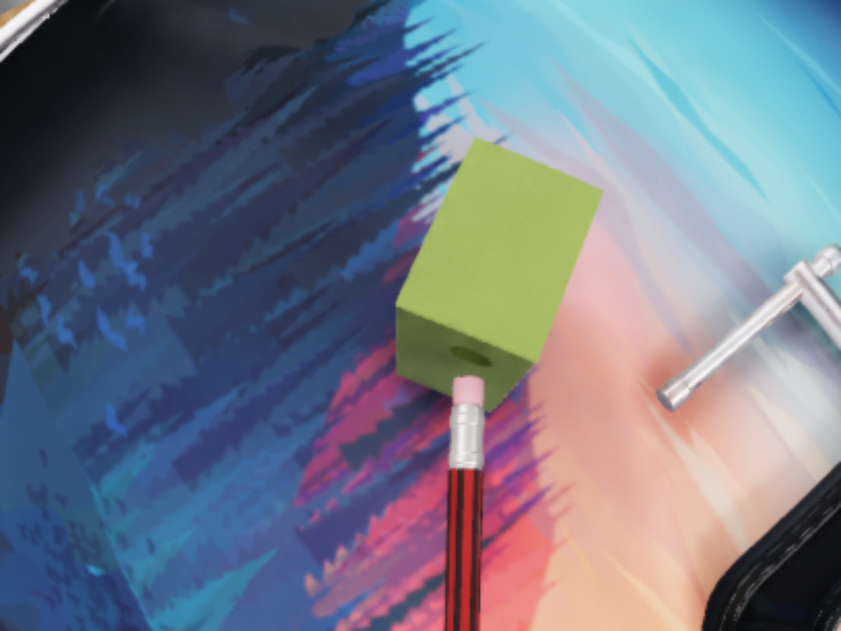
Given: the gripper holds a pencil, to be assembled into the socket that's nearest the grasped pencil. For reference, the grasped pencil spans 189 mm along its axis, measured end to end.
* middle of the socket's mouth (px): [470, 356]
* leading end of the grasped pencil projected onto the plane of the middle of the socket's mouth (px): [479, 353]
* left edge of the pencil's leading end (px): [453, 377]
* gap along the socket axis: 6.9 mm
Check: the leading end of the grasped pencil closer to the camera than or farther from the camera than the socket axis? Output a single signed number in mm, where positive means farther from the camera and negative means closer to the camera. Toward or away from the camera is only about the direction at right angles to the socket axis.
-6.1
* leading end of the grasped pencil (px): [468, 378]
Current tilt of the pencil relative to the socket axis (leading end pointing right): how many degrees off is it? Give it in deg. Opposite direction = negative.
-20
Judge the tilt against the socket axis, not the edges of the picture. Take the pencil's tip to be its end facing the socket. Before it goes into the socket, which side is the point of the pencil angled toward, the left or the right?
It's angled toward the left.
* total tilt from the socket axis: 20°
